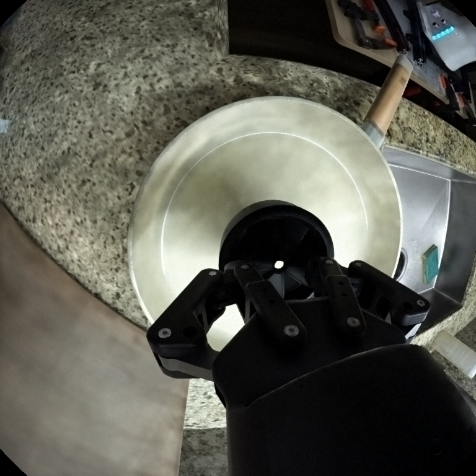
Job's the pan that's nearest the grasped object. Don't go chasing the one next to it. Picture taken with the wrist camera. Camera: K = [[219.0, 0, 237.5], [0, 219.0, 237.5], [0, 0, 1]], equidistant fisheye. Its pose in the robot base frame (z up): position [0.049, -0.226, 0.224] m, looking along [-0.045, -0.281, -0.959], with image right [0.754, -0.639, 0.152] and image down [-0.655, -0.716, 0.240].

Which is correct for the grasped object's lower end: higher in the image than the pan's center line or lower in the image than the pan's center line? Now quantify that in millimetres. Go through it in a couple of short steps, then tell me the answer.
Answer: Leading end at [271, 251], pan at [295, 262]
Gap along the axis ≈ 4.8 mm
Pushed straight in, it lands at [270, 249]
Its miss has a component of 14.1 px toward the top of the picture
Scale that way ≈ 1.1 px/mm
Offset = 14.1 / 1.1 = 12.8 mm
=> higher, 12.8 mm
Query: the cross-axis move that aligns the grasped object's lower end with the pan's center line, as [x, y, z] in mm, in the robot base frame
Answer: [10.1, -25.3, 0.0]
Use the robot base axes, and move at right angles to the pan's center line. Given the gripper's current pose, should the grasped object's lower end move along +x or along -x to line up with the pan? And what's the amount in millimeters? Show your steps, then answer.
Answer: Move right ≈ 24.1 mm, along [0.76, -0.65, 0.00]
Move toward the bottom of the picture ≈ 12.8 mm, along [-0.65, -0.76, 0.00]
x: 24.1 × 0.76 + 12.8 × -0.65 = 10.0 mm
=> +x, 10.0 mm
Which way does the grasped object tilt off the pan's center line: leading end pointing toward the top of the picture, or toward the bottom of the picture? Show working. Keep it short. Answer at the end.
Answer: Leading end at [271, 251]
30 mm back along its center line: [280, 266]
If it were straight, that would be at [284, 264]
The difference has a component of 1.6 px toward the bottom of the picture
At about 1.35 px/mm, that's 1.6 / 1.35 = 1.2 mm
Its back end leans asin(1.2 / 30) = 2° that way, so its leading end points toward the top of the picture
=> up
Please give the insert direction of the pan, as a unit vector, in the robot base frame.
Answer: [0.00, 0.00, -1.00]
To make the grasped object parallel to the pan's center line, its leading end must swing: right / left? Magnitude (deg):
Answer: left, 6°
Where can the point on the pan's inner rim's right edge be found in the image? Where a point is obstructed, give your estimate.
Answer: [398, 251]
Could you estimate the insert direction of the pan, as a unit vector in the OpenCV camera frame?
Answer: [-0.15, -0.24, 0.96]
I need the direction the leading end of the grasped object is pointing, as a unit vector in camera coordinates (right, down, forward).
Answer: [-0.05, -0.28, 0.96]
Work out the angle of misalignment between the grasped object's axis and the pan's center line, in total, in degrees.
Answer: 7°
